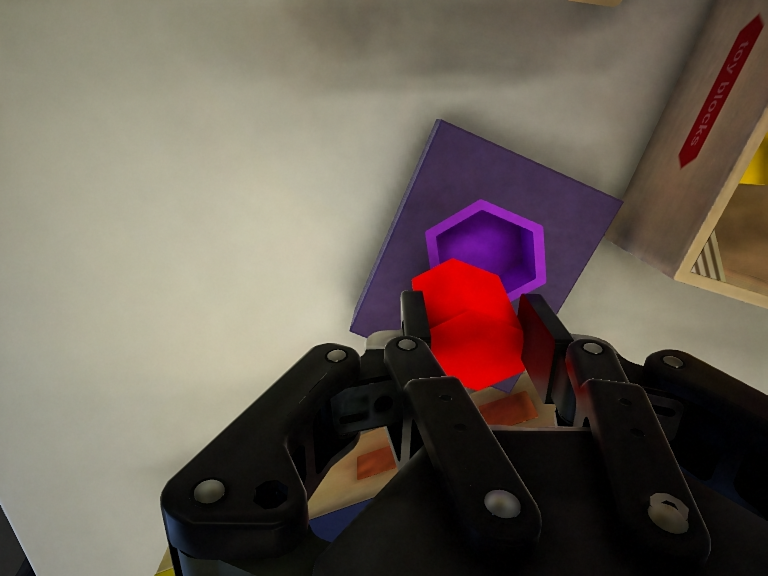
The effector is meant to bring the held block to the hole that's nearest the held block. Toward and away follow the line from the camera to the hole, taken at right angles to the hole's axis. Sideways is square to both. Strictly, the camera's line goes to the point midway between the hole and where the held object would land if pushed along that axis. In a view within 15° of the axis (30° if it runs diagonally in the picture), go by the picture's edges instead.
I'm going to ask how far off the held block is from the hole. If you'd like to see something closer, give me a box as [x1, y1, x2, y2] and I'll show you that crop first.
[300, 140, 610, 450]
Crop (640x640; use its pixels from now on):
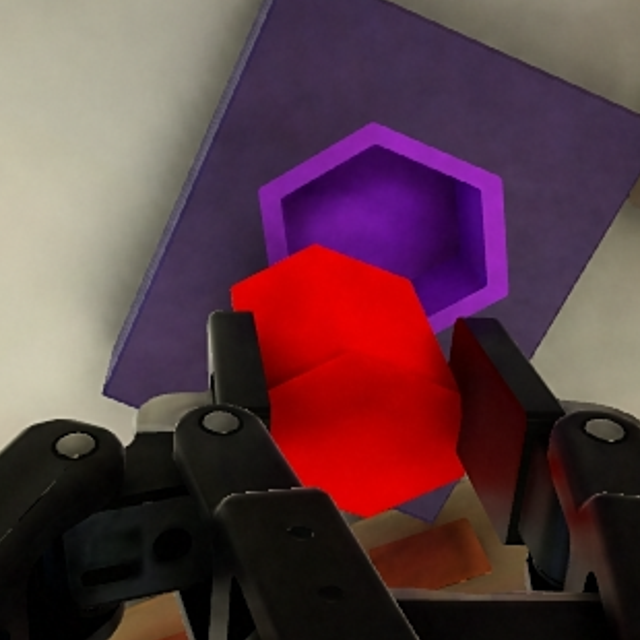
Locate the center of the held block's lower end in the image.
(324, 320)
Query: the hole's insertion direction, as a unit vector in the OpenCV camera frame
[0.03, -0.34, 0.94]
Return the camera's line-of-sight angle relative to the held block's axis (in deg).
32°
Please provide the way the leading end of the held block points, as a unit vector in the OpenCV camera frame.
[-0.01, -0.50, 0.87]
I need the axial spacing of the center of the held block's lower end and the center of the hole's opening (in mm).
10.4 mm
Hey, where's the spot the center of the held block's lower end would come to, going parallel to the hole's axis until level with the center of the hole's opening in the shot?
(319, 302)
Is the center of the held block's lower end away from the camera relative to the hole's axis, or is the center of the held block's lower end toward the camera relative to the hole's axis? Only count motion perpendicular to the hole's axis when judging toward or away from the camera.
away
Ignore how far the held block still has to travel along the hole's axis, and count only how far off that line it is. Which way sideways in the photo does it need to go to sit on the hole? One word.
right
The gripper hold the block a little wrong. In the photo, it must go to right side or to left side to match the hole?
Right side
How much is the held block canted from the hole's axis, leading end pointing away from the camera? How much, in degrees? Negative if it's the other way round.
-10
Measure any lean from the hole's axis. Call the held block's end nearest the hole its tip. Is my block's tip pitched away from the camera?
No.
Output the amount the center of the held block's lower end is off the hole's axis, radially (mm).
18.6 mm
